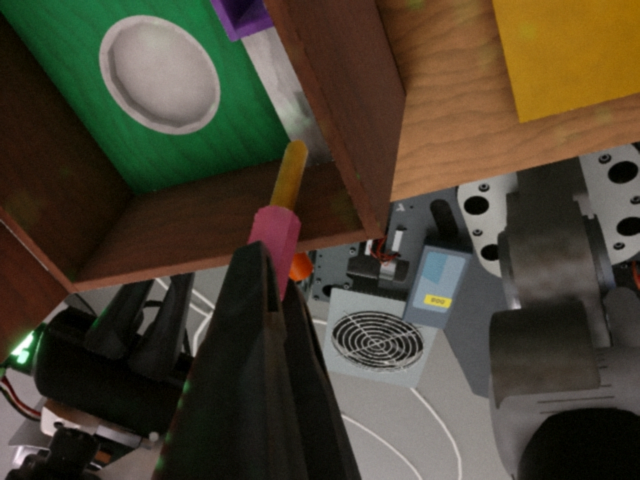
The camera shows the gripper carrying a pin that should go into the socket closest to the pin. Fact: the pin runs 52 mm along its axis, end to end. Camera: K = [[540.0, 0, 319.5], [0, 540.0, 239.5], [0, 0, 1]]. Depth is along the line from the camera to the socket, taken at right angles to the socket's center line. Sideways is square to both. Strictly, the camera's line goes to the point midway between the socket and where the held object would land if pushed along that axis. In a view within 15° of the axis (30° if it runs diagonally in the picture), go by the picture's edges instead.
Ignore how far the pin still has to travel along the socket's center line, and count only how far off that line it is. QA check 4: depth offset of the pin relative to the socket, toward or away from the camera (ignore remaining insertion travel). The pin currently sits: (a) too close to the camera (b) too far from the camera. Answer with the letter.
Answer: b
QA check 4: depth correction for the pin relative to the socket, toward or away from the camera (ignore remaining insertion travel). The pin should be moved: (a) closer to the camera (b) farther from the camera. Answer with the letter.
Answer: a
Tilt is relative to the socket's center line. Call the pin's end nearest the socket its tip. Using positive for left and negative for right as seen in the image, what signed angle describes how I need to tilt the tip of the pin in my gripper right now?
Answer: -5°
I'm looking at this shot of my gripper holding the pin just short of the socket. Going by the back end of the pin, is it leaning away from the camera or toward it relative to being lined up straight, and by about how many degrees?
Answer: Away from the camera, 7°
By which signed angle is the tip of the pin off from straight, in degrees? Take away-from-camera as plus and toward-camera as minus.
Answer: -7°
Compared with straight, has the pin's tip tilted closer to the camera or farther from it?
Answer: Closer to the camera.
